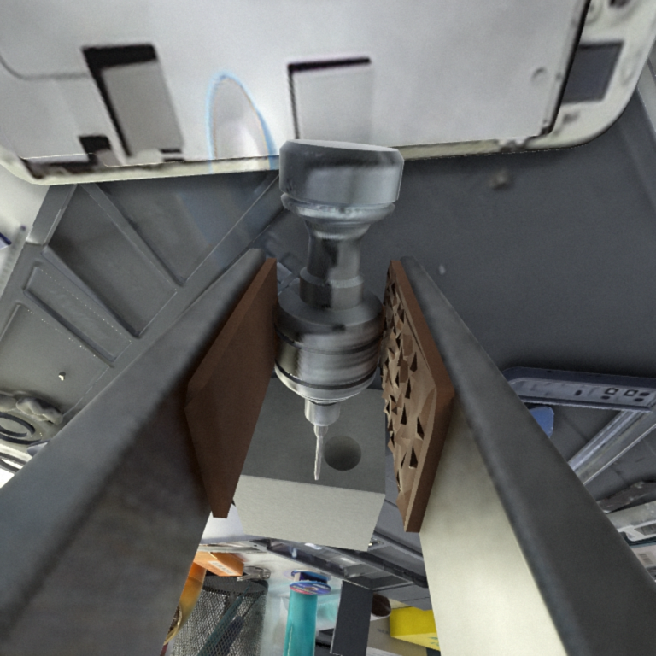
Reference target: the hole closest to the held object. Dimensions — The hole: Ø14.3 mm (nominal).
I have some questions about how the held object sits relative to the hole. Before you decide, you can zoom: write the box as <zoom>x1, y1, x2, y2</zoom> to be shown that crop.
<zoom>160, 286, 530, 656</zoom>
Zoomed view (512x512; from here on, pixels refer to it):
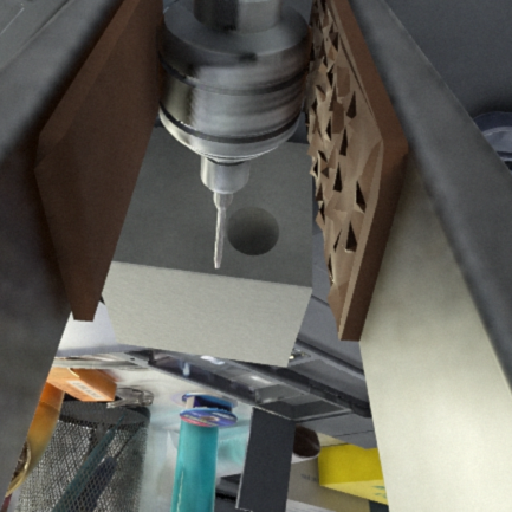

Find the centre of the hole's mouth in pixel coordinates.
(252, 230)

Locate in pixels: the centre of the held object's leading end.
(217, 267)

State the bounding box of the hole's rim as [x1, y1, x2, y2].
[226, 206, 279, 255]

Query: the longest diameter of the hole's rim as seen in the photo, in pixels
54 px

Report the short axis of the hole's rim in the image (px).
48 px

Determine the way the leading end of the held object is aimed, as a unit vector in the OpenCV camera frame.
[-0.07, 0.86, 0.50]

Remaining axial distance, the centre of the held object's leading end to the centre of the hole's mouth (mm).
14.9 mm

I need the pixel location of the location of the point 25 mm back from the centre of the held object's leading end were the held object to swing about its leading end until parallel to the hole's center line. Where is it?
(219, 206)

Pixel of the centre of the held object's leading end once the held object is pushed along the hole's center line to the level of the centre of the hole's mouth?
(216, 296)

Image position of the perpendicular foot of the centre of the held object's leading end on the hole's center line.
(256, 199)

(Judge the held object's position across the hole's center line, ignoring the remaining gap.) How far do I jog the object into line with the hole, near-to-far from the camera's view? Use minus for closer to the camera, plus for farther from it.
+18.3 mm

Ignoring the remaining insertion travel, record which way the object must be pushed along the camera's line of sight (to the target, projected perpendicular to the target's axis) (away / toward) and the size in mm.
Away, 18.3 mm

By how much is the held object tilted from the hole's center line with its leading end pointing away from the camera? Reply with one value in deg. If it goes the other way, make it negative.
-11.8

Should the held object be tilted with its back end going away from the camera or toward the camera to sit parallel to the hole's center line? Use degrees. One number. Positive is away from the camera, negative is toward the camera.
-11.8

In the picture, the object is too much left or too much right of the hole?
Too much left

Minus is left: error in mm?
-7.7 mm

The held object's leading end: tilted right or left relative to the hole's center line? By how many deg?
left, 0.7 degrees
